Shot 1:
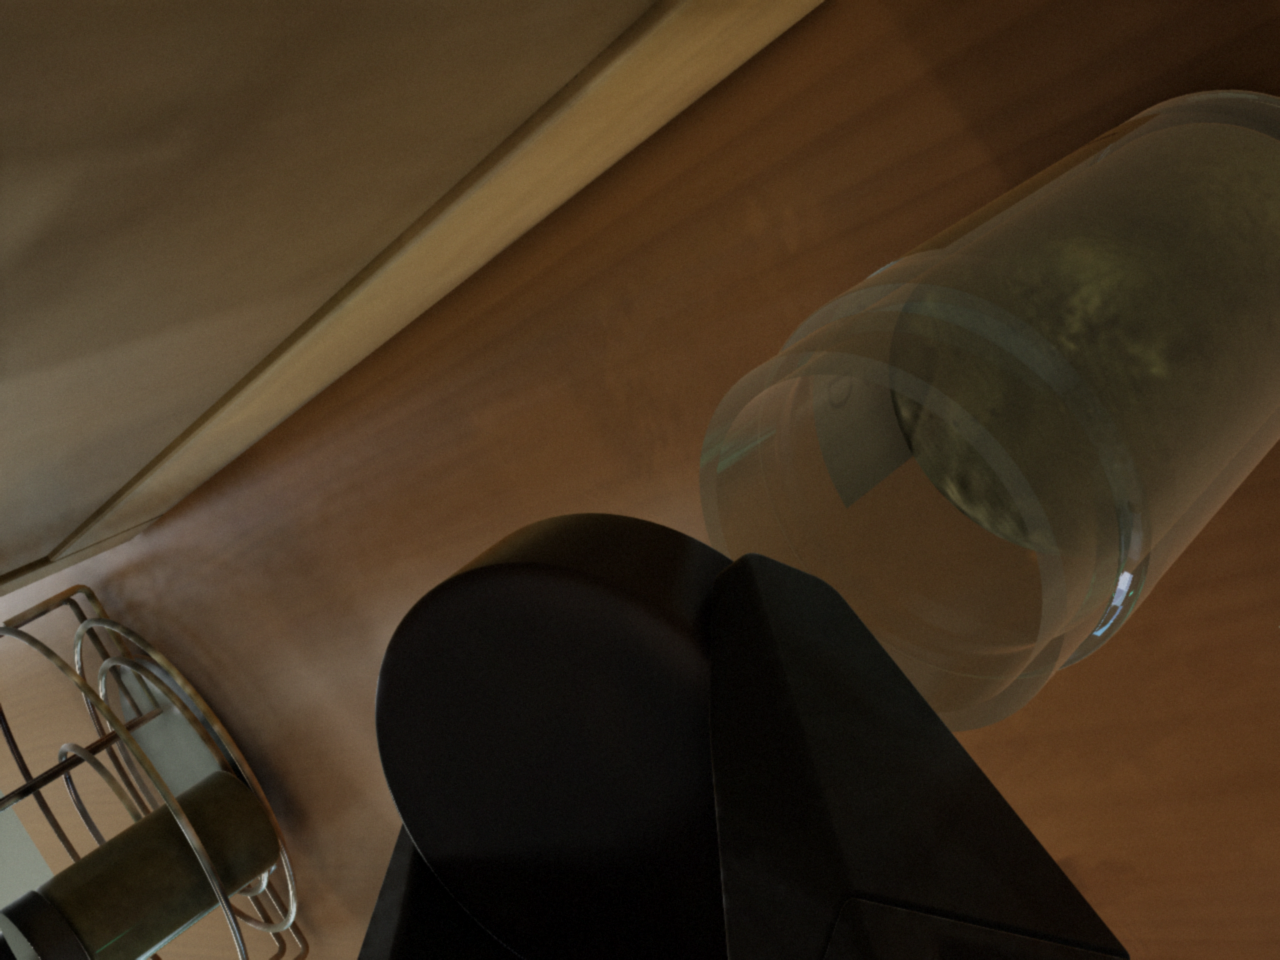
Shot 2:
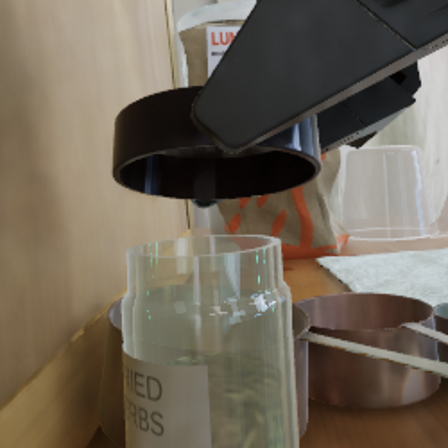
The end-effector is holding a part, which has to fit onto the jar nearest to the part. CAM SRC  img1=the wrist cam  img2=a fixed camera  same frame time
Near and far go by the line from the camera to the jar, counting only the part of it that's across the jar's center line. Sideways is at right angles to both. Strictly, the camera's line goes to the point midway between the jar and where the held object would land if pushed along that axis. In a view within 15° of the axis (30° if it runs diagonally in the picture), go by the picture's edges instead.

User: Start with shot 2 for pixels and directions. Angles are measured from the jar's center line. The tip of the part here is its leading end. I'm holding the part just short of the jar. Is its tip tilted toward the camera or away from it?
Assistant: Toward the camera.
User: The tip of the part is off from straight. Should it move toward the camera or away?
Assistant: away
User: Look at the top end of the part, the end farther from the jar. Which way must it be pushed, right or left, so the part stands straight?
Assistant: Left
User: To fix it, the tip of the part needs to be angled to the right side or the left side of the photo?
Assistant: It needs to be angled to the right side.
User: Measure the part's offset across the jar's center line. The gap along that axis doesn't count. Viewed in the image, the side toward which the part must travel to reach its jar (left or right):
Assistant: Left
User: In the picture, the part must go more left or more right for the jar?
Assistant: More left
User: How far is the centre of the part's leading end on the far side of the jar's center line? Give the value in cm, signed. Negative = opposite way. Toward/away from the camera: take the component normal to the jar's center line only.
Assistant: -2.10
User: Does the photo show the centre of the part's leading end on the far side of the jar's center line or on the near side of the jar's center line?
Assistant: near side
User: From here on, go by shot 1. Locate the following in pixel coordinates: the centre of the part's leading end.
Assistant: [638, 729]
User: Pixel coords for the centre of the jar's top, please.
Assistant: [865, 550]
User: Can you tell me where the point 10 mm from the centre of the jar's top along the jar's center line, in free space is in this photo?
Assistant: [800, 604]
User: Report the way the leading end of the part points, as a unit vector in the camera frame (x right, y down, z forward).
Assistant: [0.46, -0.35, 0.82]
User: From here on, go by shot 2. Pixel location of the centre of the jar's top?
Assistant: [204, 244]
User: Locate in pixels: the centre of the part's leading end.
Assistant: [217, 176]
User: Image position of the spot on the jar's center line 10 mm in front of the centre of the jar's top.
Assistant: [202, 203]
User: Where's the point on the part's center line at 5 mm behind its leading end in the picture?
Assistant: [217, 154]
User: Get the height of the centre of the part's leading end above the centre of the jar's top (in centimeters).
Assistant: 1.68
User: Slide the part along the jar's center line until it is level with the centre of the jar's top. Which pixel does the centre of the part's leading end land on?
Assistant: [221, 256]
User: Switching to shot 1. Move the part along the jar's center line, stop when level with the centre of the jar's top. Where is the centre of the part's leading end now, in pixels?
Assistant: [746, 639]
